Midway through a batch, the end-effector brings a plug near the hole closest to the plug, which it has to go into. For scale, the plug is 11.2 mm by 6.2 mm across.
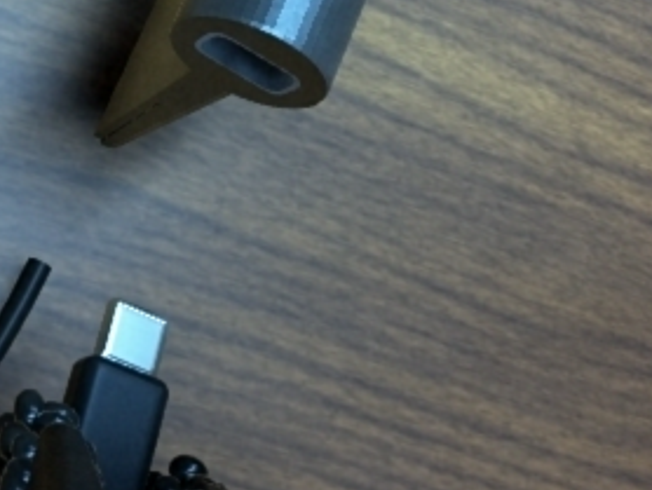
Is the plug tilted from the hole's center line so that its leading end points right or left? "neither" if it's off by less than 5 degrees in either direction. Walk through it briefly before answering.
Leading end at (140,307)
10 mm back along its center line: (118,389)
If it were straight, that would be at (107,385)
The difference has a component of 11.8 px right
At about 8.77 px/mm, that's 11.8 / 8.77 = 1.3 mm
Its back end leans asin(1.3 / 10) = 7° that way, so its leading end points left
Answer: Left
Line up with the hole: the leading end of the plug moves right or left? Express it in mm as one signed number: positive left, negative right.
-0.2
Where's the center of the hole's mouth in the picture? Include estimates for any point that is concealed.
(247,64)
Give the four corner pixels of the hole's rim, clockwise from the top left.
(195,47), (219,32), (300,81), (274,94)
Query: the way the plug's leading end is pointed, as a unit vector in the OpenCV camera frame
[0.28, -0.86, 0.42]
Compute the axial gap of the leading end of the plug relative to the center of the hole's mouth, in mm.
33.7
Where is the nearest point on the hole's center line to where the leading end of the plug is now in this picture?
(143,304)
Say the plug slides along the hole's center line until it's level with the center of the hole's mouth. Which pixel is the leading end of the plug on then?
(243,69)
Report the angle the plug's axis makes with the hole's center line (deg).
8
